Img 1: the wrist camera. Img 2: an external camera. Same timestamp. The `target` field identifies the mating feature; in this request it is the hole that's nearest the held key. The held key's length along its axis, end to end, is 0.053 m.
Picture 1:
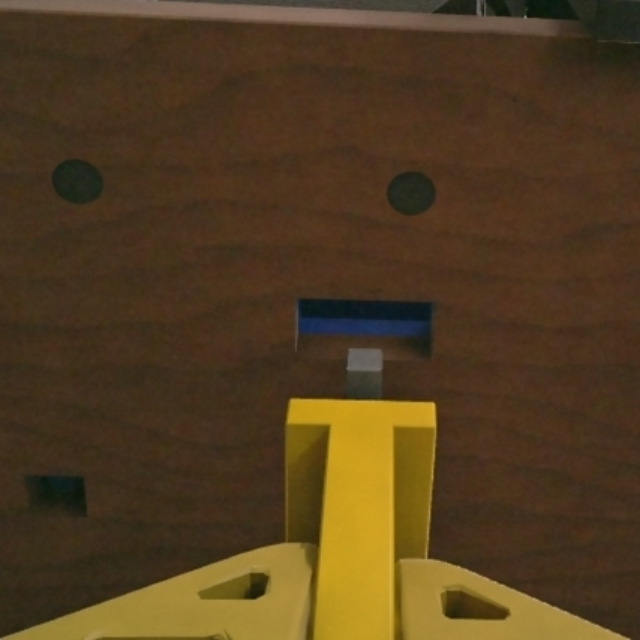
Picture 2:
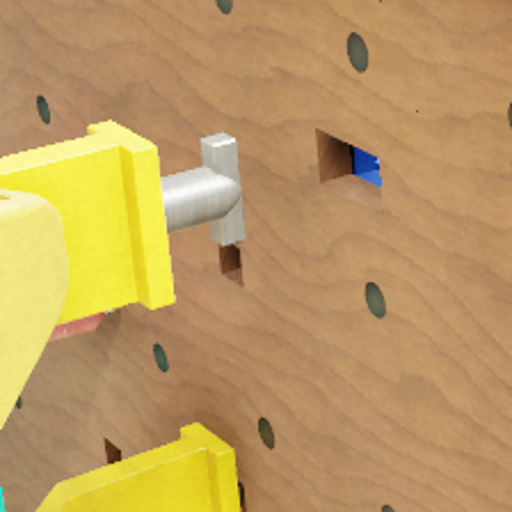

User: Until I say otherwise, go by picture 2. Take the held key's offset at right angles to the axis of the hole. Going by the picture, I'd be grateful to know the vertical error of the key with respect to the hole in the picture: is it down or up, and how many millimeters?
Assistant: Up, 2.3 mm
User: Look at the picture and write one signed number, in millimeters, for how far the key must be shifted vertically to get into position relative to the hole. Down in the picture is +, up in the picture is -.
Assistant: +2.3 mm
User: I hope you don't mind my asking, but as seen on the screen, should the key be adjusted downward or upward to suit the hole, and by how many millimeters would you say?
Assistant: Downward, 2.3 mm
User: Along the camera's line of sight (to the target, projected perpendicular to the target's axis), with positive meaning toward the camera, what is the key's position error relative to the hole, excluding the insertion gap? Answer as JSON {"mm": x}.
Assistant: {"mm": 0.8}
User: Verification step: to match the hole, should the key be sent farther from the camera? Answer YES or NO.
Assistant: YES
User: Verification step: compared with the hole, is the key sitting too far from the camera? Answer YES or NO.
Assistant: NO
